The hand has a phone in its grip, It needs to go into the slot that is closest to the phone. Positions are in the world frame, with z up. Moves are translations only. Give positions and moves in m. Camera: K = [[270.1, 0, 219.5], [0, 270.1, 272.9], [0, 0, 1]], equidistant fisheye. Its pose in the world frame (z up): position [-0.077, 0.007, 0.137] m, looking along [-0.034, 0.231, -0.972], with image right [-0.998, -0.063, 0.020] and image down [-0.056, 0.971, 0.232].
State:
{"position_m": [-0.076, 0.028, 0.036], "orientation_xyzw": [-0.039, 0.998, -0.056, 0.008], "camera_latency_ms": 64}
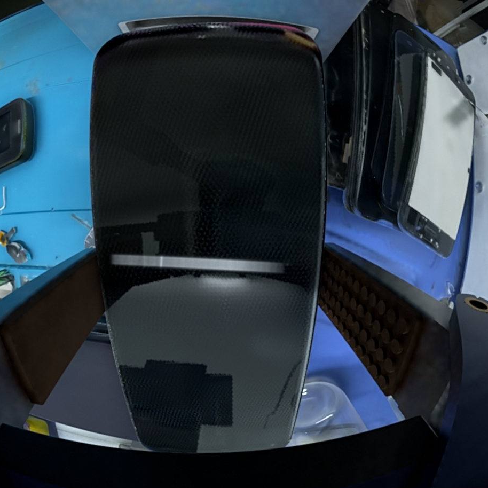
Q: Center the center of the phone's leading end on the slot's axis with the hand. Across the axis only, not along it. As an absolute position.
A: [-0.078, 0.028, 0.018]
